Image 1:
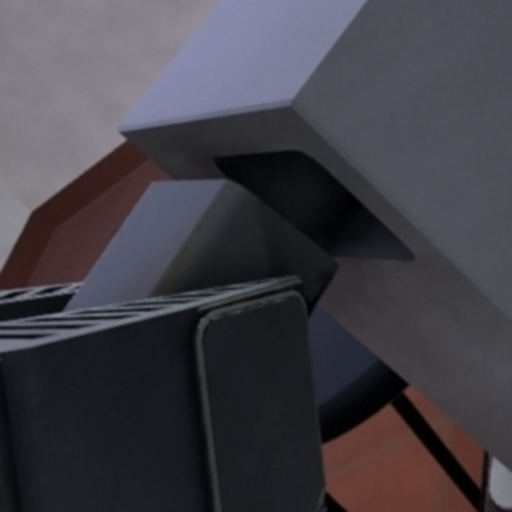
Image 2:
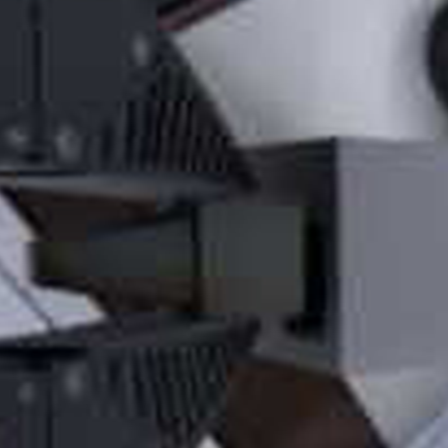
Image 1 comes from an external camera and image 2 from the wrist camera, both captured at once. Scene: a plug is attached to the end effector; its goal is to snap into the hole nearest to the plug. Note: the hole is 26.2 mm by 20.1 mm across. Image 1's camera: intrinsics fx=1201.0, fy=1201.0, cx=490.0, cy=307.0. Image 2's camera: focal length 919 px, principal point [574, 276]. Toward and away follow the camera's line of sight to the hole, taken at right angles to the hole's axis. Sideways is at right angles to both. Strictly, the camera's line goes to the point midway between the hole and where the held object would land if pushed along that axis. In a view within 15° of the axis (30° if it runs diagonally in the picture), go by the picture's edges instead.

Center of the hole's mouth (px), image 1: [311, 208]
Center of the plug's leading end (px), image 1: [243, 224]
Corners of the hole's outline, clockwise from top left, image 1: [206, 157], [304, 148], [423, 262], [315, 256]
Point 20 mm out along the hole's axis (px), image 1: [216, 340]
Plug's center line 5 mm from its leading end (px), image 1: [222, 257]
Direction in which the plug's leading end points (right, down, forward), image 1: [0.46, -0.84, 0.29]
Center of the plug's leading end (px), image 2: [286, 254]
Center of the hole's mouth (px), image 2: [302, 281]
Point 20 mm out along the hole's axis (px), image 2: [214, 285]
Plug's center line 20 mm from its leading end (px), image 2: [191, 257]
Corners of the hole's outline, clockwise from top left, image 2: [282, 221], [323, 223], [325, 344], [283, 334]
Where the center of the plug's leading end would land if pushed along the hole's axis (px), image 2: [309, 253]
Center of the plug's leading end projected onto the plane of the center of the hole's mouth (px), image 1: [268, 191]

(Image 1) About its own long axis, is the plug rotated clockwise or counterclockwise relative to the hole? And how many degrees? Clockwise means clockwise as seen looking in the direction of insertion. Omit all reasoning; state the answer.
2 degrees clockwise

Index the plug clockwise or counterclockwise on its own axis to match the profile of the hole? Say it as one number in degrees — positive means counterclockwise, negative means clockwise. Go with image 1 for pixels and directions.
2

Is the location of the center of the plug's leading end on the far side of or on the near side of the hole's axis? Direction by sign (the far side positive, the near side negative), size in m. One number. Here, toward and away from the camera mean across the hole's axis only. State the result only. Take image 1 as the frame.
0.0047

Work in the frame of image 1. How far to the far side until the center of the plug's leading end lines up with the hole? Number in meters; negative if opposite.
-0.0047

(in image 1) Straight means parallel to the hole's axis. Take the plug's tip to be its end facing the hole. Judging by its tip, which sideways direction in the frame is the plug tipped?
Left

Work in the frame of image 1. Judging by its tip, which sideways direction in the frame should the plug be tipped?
Right

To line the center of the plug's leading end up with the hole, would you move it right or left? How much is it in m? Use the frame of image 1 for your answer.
0.0054 m right

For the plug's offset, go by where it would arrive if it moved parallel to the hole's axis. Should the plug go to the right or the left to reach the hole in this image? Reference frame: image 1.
The right
